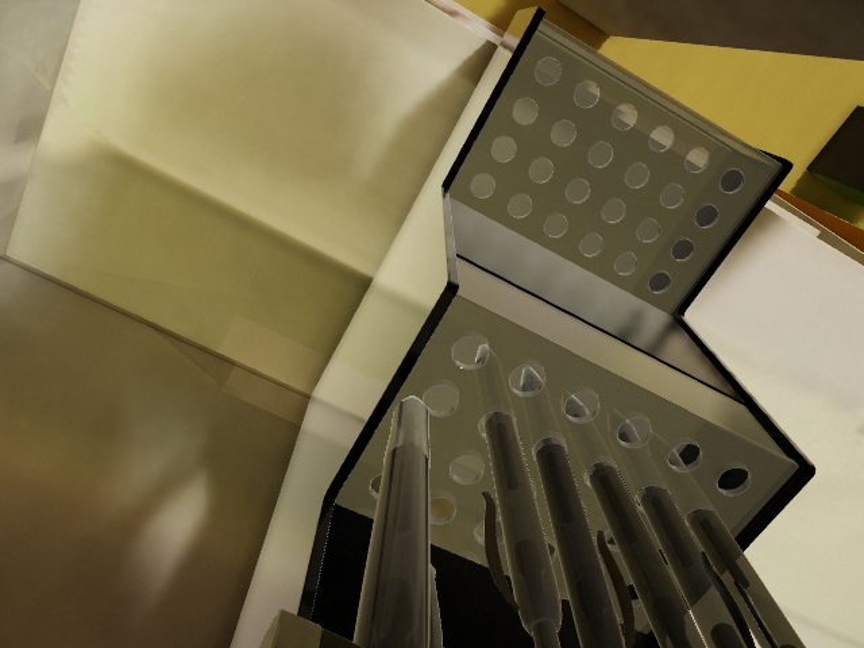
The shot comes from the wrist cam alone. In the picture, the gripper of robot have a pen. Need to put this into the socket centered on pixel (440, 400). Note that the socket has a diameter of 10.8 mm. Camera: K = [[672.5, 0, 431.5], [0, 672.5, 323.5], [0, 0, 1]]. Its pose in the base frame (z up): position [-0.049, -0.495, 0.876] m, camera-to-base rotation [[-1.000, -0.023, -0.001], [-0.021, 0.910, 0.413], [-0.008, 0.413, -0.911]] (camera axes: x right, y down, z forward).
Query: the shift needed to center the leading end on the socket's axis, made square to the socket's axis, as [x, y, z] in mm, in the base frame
[-8.9, 2.3, 0.0]

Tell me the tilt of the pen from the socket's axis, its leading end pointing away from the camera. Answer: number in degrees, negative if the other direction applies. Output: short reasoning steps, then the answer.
Leading end at [412, 400]
50 mm back along its center line: [407, 458]
If it were straight, that would be at [405, 506]
The difference has a component of 43.5 px nearer to the camera
At about 3.38 px/mm, that's 43.5 / 3.38 = 12.9 mm
Its rear end leans asin(12.9 / 50) = 15° that way, so its leading end points further from the camera
Final answer: 15

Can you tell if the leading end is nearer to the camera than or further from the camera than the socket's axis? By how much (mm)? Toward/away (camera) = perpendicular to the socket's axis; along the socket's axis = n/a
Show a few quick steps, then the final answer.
Leading end at [412, 400], socket at [440, 400]
Gap along the axis ≈ 4.0 mm
Pushed straight in, it lands at [412, 393]
Its miss has a component of 6.0 px nearer to the camera
Scale that way ≈ 2.73 px/mm
Offset = 6.0 / 2.73 = 2.2 mm
Final answer: 2.2 mm nearer

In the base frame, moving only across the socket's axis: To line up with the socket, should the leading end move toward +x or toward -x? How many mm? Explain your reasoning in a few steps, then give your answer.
Move to the right ≈ 9.0 mm, along [-1.00, 0.01, 0.00]
Move further from the camera ≈ 2.2 mm, along [0.01, 1.00, 0.00]
x: 9.0 × -1.0 + 2.2 × 0.01 = -9.0 mm
Final answer: 9.0 mm -x

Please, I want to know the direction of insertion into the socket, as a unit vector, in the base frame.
[0.00, 0.00, -1.00]

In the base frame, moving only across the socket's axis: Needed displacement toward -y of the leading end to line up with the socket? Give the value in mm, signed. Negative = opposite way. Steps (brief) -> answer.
Move to the right ≈ 9.0 mm, along [-1.00, 0.01, 0.00]
Move further from the camera ≈ 2.2 mm, along [0.01, 1.00, 0.00]
y: 9.0 × 0.01 + 2.2 × 1.0 = 2.3 mm
Final answer: -2.3

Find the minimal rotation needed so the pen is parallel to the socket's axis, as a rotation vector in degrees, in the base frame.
[-15, 0, 0]
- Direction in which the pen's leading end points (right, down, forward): [0.00, -0.17, 0.99]
